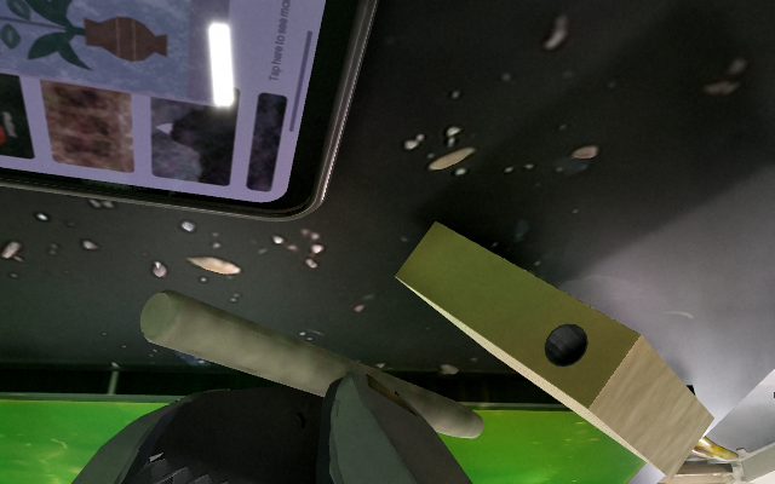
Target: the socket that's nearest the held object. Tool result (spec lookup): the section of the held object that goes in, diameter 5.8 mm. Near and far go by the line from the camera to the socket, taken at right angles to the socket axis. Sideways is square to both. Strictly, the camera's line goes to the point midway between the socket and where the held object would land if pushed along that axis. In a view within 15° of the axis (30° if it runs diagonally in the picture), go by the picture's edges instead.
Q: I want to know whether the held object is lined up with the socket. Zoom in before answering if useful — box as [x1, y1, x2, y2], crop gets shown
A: [350, 204, 630, 484]
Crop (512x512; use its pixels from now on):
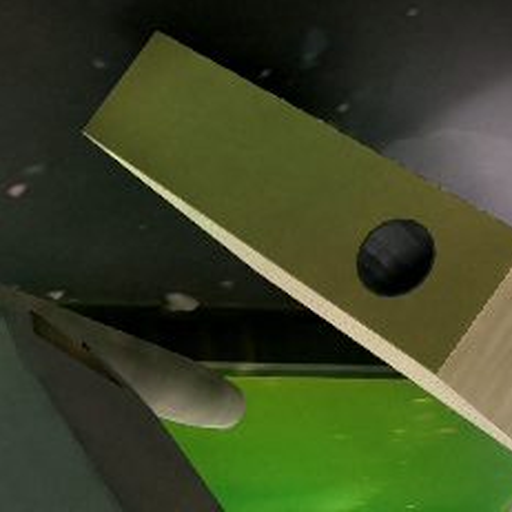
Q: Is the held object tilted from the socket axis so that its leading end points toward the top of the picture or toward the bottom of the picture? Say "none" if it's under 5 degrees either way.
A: Up
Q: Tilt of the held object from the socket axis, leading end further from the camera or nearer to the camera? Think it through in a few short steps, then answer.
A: Leading end at (234, 408)
20 mm back along its center line: (122, 369)
If it were straight, that would be at (120, 334)
The difference has a component of 21.2 px nearer to the camera
At about 9.12 px/mm, that's 21.2 / 9.12 = 2.3 mm
Its back end leans asin(2.3 / 20) = 7° that way, so its leading end points further from the camera
Answer: Further
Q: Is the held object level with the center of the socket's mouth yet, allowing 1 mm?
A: No
